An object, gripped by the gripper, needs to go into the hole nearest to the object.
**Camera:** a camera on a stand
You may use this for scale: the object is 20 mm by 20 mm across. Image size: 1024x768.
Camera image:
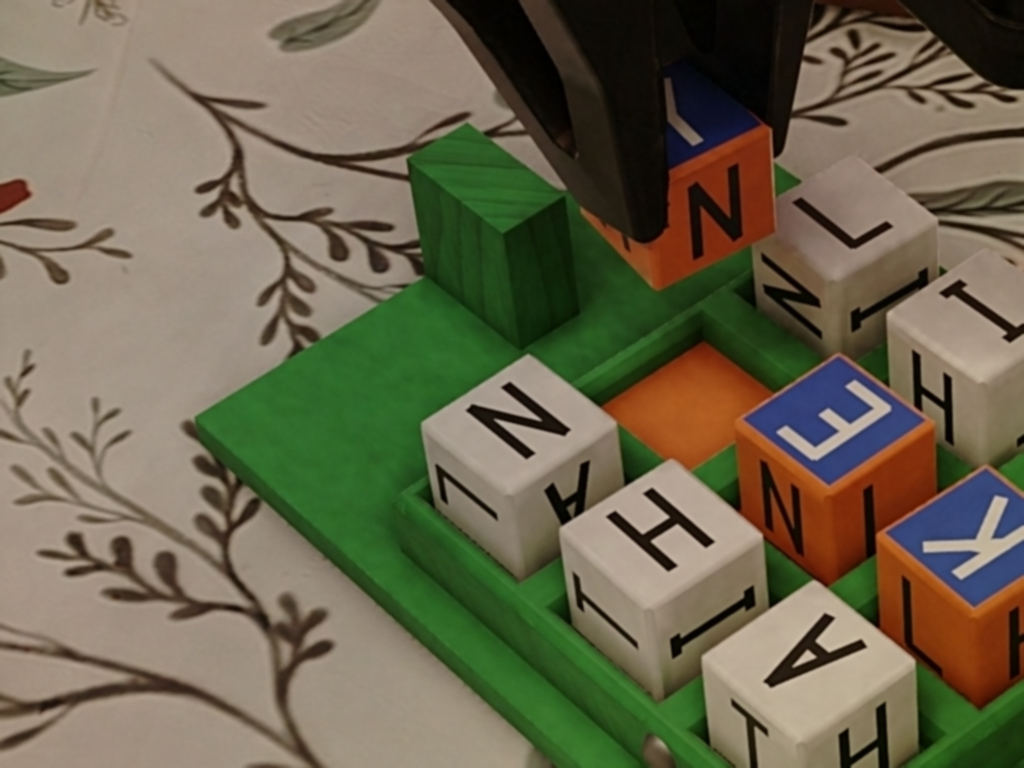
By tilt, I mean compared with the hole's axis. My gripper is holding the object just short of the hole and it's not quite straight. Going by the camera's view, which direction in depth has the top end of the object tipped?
Toward the camera

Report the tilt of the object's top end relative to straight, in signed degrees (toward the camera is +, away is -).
+2°

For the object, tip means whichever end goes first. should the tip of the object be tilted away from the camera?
no

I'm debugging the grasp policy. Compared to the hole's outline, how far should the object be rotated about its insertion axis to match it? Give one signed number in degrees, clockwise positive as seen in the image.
-7°
